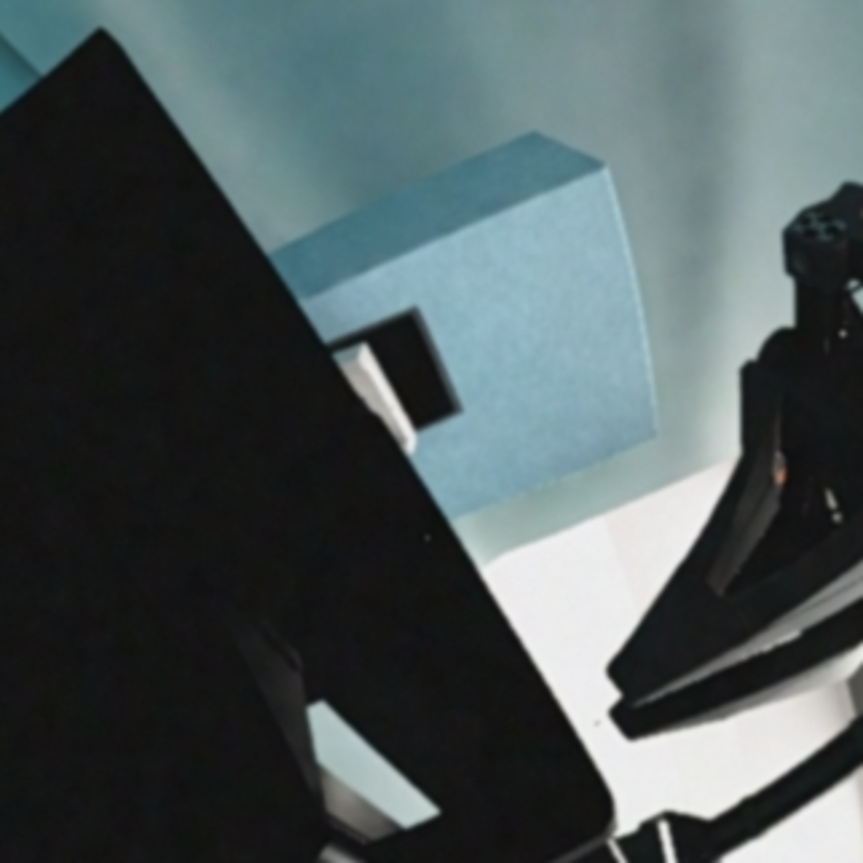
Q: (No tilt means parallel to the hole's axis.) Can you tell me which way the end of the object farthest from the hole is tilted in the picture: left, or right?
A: Left
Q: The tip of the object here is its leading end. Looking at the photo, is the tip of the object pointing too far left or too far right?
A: It's pointing too far right.
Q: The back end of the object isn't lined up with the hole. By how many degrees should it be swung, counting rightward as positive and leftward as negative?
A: +14°
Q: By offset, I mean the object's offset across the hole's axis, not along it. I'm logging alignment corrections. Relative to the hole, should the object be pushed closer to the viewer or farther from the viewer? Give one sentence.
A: It should be pushed farther from the viewer.
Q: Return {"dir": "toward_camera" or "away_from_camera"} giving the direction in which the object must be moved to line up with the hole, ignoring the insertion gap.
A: {"dir": "away_from_camera"}
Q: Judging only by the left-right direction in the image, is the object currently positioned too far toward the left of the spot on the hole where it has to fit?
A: Yes
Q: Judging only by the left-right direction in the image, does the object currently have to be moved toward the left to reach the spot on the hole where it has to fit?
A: No
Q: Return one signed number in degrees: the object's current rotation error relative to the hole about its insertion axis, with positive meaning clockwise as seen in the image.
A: -4
